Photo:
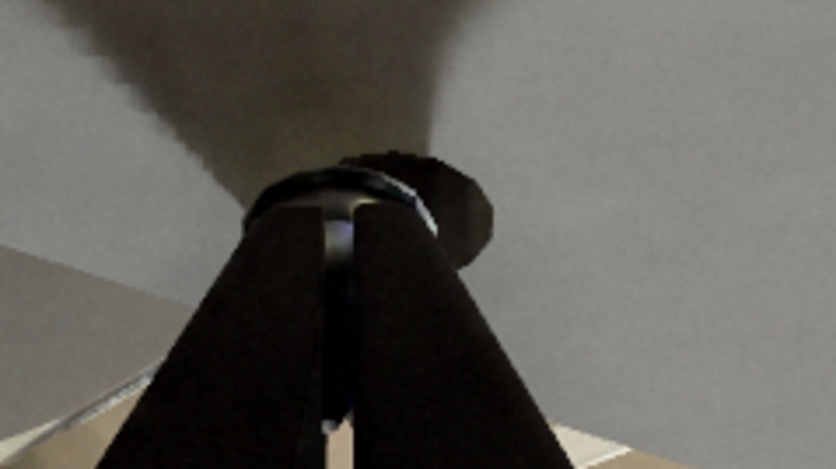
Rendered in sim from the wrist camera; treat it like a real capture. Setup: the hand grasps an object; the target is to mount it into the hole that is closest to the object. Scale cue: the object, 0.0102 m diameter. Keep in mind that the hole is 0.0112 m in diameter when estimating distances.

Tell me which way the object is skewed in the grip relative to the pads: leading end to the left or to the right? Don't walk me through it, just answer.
Right
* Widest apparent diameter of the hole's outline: 205 px
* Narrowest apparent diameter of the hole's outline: 131 px
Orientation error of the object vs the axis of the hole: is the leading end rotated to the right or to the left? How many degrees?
0.0°
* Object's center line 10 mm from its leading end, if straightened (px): (331, 376)
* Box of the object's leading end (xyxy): [244, 149, 436, 274]
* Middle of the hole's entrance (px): (391, 220)
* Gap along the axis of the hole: 2.4 mm
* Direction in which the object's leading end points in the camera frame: [0.02, -0.62, 0.78]
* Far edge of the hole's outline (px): (388, 285)
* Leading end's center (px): (340, 214)
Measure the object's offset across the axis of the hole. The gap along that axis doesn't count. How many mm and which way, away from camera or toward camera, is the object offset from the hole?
3.3 mm toward the camera.
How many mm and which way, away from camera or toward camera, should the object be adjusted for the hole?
3.3 mm away from the camera.
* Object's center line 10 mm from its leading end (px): (331, 376)
